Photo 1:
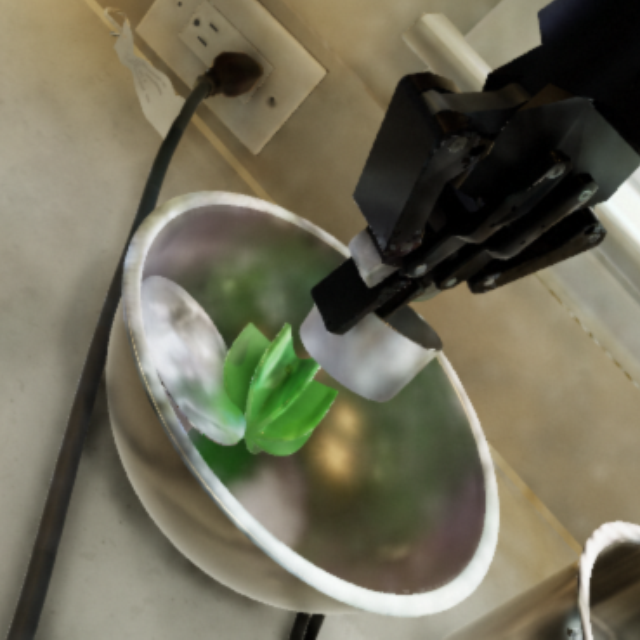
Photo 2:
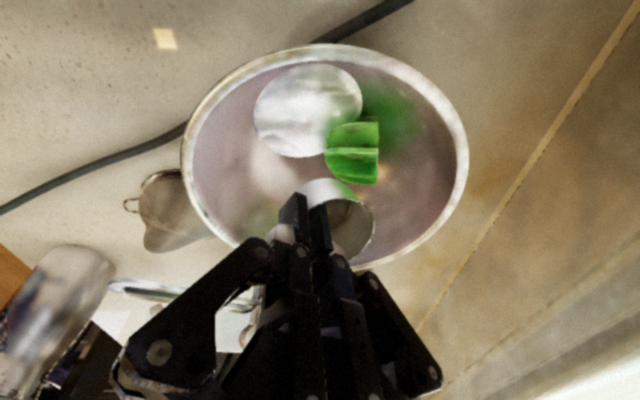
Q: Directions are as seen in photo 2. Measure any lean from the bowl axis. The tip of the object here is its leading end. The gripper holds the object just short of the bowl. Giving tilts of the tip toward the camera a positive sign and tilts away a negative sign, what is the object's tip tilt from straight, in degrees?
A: -10°

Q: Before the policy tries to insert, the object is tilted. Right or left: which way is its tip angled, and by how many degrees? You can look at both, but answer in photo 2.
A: Left, 14 degrees

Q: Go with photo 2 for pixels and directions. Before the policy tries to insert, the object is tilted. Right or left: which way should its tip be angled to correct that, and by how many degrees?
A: Right, 14 degrees

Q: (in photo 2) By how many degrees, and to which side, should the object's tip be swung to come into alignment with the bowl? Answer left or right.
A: 14 degrees, right

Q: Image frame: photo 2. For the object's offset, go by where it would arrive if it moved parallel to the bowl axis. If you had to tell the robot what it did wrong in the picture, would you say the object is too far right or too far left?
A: I'd say it's too far left.
